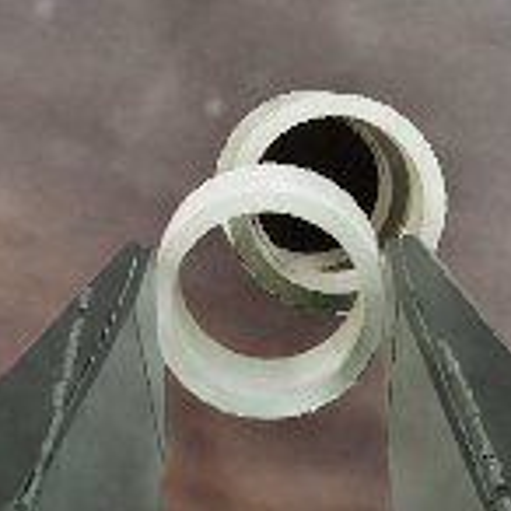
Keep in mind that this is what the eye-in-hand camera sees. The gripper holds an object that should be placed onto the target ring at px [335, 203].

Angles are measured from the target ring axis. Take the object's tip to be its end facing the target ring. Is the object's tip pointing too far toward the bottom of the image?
No
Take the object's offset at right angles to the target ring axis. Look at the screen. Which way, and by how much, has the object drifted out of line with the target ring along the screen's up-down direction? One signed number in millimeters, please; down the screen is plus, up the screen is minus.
+6 mm
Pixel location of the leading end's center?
(269, 272)
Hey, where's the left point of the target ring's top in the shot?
(225, 204)
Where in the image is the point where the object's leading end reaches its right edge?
(381, 272)
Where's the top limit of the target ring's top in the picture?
(335, 93)
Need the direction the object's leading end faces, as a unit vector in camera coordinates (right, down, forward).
[-0.01, -0.16, 0.99]
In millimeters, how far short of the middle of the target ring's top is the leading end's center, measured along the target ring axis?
Unclear when looking along the axis: roughly 0 to 9 mm. A side view would settle it.
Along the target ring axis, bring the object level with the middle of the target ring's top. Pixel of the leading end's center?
(269, 269)
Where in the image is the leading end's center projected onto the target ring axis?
(336, 205)
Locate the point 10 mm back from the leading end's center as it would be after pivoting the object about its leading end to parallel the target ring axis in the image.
(268, 285)
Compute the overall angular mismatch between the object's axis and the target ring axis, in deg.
10
